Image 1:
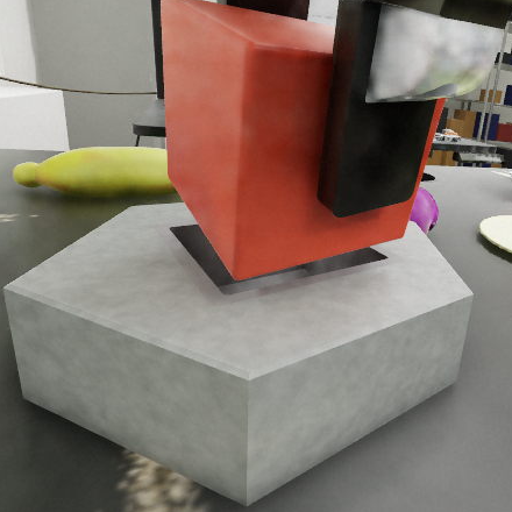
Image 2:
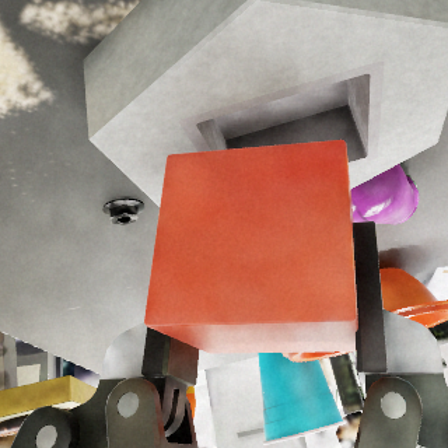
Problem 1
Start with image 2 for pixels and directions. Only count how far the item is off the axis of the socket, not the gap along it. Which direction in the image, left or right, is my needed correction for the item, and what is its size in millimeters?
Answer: Right, 10.3 mm
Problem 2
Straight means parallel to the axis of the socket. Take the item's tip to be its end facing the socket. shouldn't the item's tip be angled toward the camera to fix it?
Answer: yes
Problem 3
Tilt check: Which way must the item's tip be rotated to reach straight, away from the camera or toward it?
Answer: The tip must be rotated 2° toward the camera.
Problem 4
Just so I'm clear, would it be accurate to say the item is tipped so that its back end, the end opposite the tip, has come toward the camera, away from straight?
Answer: Yes
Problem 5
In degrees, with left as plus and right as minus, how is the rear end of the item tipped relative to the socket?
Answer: +14°
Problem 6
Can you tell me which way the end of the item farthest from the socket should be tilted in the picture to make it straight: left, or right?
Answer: Right
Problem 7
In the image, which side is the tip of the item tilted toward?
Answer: Right
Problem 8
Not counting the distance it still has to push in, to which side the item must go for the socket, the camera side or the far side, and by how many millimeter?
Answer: To the far side, 2.5 mm.
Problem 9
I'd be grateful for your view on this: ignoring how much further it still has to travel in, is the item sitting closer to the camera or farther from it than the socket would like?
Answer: closer
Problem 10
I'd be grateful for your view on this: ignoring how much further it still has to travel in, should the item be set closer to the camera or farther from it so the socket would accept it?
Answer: farther
